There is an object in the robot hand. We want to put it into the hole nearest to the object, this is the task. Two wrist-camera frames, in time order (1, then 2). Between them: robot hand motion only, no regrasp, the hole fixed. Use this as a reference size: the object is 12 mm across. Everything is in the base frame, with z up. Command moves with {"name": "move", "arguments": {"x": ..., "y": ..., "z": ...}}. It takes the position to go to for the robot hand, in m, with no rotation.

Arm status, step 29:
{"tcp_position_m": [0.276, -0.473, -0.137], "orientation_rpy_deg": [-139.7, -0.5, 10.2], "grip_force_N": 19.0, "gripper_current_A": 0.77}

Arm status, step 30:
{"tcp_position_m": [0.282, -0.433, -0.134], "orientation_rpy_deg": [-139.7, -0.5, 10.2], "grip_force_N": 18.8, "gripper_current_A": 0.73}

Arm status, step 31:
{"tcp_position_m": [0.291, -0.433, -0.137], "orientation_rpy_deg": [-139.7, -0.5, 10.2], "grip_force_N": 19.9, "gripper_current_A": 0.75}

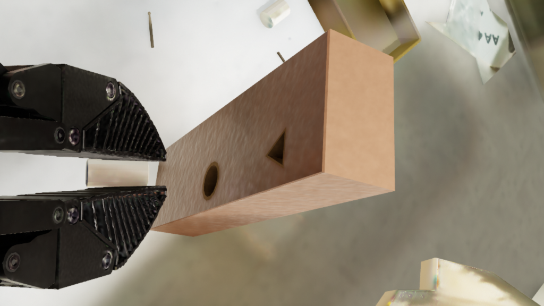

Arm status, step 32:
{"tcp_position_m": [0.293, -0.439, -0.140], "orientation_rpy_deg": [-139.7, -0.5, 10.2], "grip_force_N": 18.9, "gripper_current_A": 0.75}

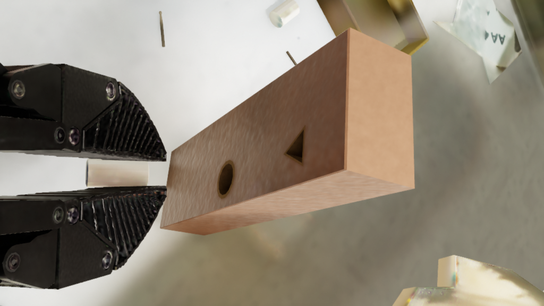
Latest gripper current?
0.75 A
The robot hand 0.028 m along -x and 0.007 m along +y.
{"name": "move", "arguments": {"x": 0.265, "y": -0.432, "z": -0.140}}
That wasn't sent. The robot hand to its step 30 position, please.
{"name": "move", "arguments": {"x": 0.282, "y": -0.433, "z": -0.134}}
